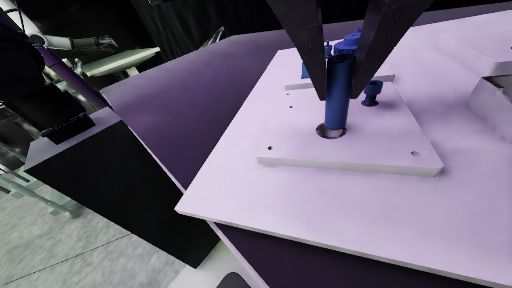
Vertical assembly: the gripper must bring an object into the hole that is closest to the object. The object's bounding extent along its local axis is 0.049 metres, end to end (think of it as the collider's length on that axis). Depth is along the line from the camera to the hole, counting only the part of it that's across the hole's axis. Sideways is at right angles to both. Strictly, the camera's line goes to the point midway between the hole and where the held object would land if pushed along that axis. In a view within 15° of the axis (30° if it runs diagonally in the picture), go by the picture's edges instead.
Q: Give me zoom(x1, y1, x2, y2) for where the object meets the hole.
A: zoom(270, 20, 400, 150)
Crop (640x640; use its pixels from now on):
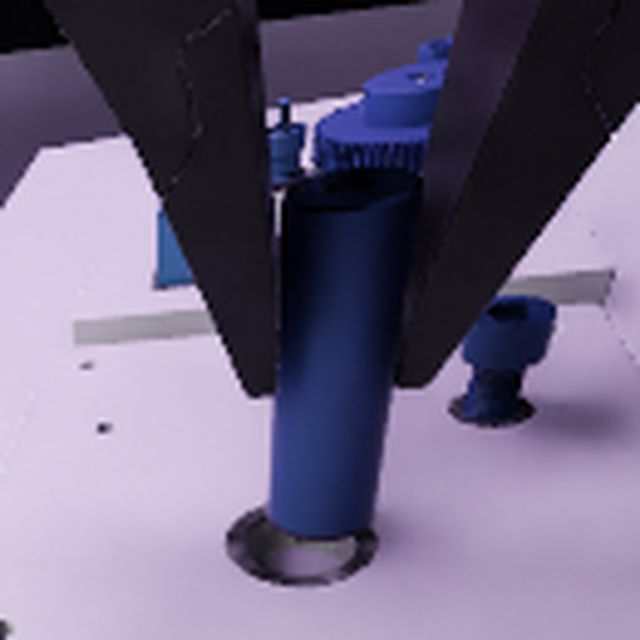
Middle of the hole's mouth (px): [299, 541]
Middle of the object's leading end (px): [319, 514]
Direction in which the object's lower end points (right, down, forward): [0.22, 0.75, 0.63]
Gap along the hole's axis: 2.7 mm
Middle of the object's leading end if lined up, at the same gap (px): [300, 527]
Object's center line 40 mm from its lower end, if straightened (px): [343, 262]
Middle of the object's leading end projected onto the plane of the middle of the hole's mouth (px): [318, 528]
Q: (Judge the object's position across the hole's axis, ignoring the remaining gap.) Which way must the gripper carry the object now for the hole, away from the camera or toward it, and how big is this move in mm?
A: Toward the camera, 3.6 mm.
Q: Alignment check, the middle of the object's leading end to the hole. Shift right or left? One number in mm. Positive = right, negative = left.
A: -2.7
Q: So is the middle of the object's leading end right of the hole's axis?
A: Yes
